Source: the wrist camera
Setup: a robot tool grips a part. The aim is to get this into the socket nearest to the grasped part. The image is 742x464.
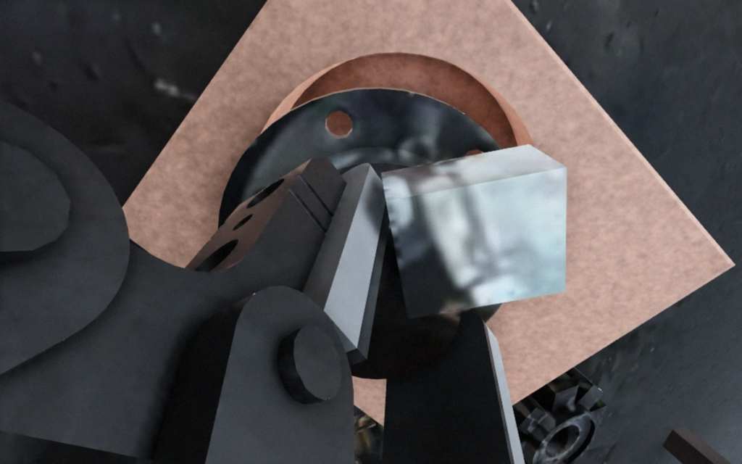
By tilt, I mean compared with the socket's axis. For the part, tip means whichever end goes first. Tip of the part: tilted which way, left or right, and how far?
6° to the left
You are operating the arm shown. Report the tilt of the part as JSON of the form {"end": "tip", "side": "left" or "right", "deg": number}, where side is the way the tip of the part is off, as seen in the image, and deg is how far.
{"end": "tip", "side": "left", "deg": 6}
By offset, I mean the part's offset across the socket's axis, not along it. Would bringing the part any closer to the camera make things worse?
No
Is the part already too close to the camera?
No
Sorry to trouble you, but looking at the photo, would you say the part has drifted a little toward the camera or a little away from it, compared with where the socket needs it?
away
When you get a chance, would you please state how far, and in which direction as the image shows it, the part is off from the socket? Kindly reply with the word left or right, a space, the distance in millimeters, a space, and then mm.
left 3 mm
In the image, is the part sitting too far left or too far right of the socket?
Left
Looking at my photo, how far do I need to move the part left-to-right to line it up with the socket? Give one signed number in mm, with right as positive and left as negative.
+3 mm
